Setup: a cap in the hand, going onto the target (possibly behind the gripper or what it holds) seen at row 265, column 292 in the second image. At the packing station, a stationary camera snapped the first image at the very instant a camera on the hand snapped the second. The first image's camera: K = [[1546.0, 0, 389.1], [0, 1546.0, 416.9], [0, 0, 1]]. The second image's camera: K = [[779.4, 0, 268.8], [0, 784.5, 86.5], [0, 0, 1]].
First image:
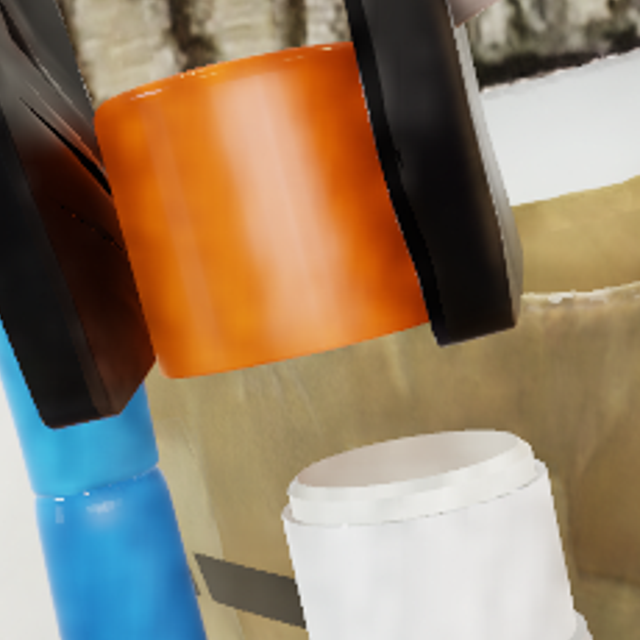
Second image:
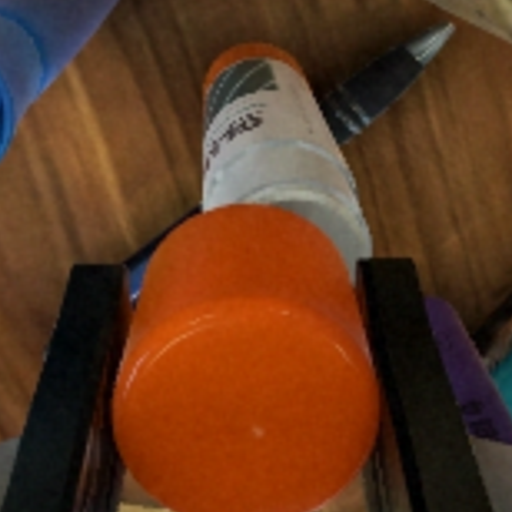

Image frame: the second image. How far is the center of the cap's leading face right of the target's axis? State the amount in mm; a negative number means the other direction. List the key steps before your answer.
Leading end at [247, 299], target at [292, 265]
Gap along the axis ≈ 11.7 mm
Pushed straight on, it lands at [242, 258]
Its miss has a component of 47.4 px left
Scale that way ≈ 6.82 px/mm
Offset = 47.4 / 6.82 = 7.0 mm
Answer: -7.0
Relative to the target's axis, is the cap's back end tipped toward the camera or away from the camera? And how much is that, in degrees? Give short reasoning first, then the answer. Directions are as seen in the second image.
If it were straight, the cap would be seen about 30° from end-on
It's seen about 29° from end-on
Its back end leans 30 - 29 = 1° toward the camera, so its leading end points away from the camera
Answer: toward, 1°
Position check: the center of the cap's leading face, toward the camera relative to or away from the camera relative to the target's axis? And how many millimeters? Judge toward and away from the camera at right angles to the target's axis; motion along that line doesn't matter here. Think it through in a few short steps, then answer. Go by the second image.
The second image: leading end at [247, 299], target at [292, 265]
The first image: leading end at [306, 343], target at [404, 456]
Let g be the gap along the axis, d the offset away from the second image's camera, and s the offset to the right in the second image
s ≈ -6.9 mm
In the second image it looks 2.9 mm out along the axis: 0.48 g + 0.88 d + 0.05 s = 2.9
In the first image it looks 12.0 mm out along the axis: 0.98 g - 0.19 d = 12.0
Solving: g = 11.7 mm, d = -2.7 mm
Answer: toward, 2.7 mm
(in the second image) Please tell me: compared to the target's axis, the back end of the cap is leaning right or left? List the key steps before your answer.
Leading end at [247, 299]
20 mm back along its center line: [251, 392]
If it were straight, that would be at [258, 397]
The difference has a component of 5.3 px left
At about 9.38 px/mm, that's 5.3 / 9.38 = 0.6 mm
Its back end leans asin(0.6 / 20) = 2° that way, so its leading end points right
Answer: left
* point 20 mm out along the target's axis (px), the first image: [362, 242]
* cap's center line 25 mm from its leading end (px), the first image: [244, 76]
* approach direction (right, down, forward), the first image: [0.19, 0.97, 0.16]
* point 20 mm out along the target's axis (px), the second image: [310, 343]
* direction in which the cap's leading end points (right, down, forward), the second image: [-0.05, -0.23, 0.97]
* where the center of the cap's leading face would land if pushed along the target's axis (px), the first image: [331, 465]
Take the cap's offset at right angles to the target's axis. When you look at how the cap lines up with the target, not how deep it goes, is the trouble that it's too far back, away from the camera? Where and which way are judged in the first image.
Yes
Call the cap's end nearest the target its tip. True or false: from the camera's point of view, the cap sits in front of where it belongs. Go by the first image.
False
